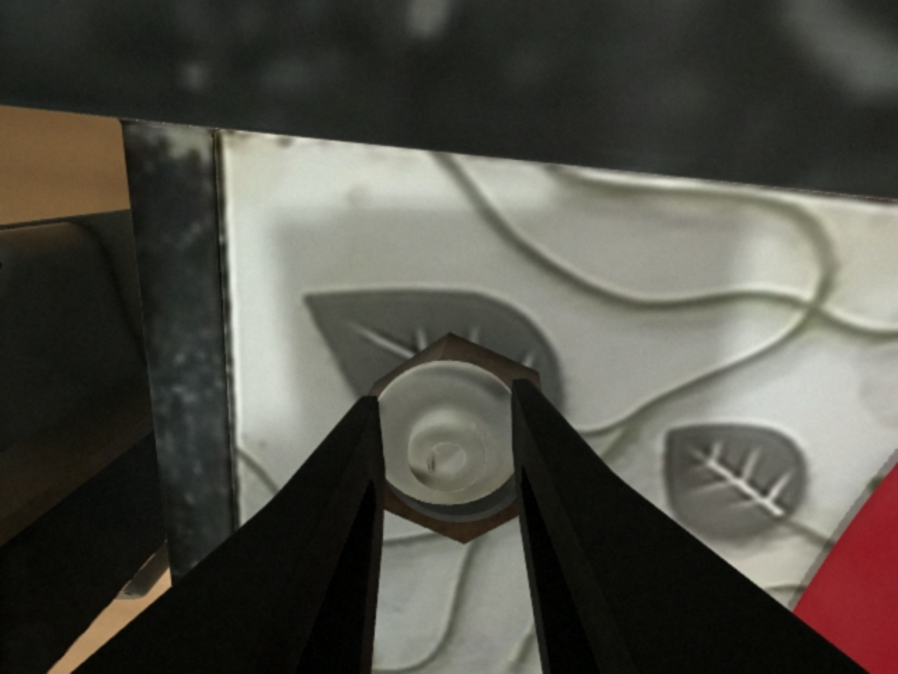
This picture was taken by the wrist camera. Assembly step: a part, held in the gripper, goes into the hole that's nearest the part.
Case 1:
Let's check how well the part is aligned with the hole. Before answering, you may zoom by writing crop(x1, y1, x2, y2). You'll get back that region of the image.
crop(190, 190, 590, 590)
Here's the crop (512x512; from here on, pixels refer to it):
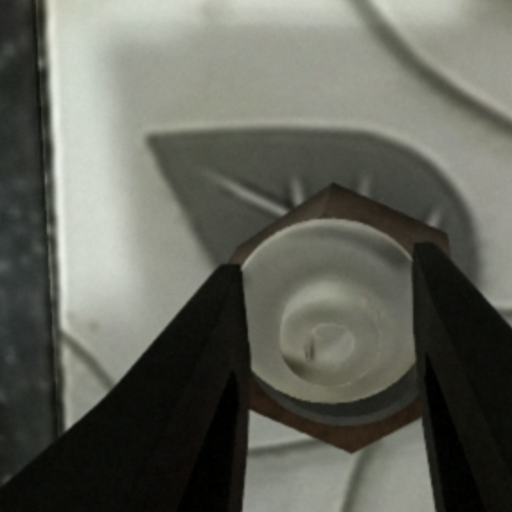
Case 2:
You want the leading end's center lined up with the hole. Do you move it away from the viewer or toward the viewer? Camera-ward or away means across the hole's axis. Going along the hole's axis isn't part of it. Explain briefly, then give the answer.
Leading end at (330, 306), hole at (337, 344)
Gap along the axis ≈ 11.8 mm
Pushed straight in, it lands at (337, 272)
Its miss has a component of 70.7 px toward the viewer
Scale that way ≈ 5.03 px/mm
Offset = 70.7 / 5.03 = 14.1 mm
Answer: away
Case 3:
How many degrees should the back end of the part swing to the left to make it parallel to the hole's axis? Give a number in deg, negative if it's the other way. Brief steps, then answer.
Leading end at (330, 306)
10 mm back along its center line: (329, 341)
If it were straight, that would be at (322, 342)
The difference has a component of 7.0 px to the right
At about 7.16 px/mm, that's 7.0 / 7.16 = 1.0 mm
Its back end leans asin(1.0 / 10) = 6° that way, so its leading end points to the left
Answer: +6
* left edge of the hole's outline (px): (252, 326)
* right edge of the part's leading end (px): (425, 321)
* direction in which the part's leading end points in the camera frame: [0.01, -0.32, 0.95]
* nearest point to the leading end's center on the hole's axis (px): (330, 384)
